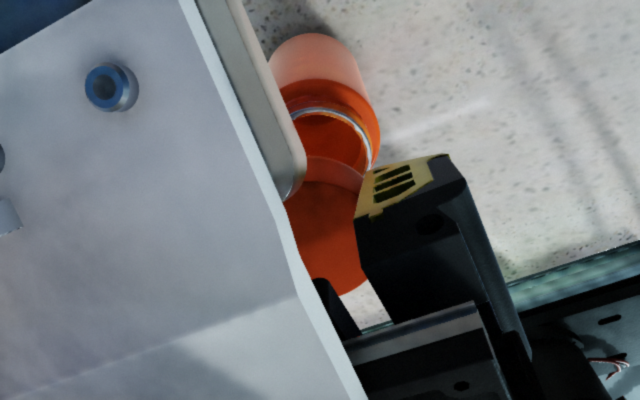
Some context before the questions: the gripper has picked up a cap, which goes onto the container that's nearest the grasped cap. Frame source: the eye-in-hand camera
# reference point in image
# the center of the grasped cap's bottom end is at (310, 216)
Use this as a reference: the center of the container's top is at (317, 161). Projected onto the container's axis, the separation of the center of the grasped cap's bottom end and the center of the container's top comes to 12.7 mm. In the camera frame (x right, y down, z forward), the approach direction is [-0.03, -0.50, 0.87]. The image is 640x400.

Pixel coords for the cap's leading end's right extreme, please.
(378, 214)

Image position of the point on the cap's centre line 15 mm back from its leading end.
(309, 240)

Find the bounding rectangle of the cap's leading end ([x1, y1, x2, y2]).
[242, 155, 378, 269]

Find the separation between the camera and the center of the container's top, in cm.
18.7 cm

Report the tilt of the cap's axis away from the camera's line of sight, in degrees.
33 deg

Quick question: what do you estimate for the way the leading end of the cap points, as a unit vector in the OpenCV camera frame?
[0.00, -0.52, 0.85]

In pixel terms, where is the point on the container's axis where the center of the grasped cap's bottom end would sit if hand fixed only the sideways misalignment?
(318, 176)

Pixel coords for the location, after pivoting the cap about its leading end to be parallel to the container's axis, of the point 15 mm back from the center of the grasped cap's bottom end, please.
(311, 239)

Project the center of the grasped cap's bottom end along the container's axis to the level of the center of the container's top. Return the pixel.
(310, 199)

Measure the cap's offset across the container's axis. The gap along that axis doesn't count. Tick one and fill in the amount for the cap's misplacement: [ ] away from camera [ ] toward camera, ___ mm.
Away from camera, 16.1 mm

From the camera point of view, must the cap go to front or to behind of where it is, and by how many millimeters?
To front, 16.1 mm

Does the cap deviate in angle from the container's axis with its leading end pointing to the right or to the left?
right

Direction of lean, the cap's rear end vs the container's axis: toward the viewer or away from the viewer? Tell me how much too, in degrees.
away, 2 deg

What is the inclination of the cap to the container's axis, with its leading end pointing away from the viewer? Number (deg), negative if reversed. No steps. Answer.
-2

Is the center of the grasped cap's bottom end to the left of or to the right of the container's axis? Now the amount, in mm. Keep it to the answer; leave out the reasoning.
left, 3.2 mm

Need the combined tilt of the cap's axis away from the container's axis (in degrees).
3 deg
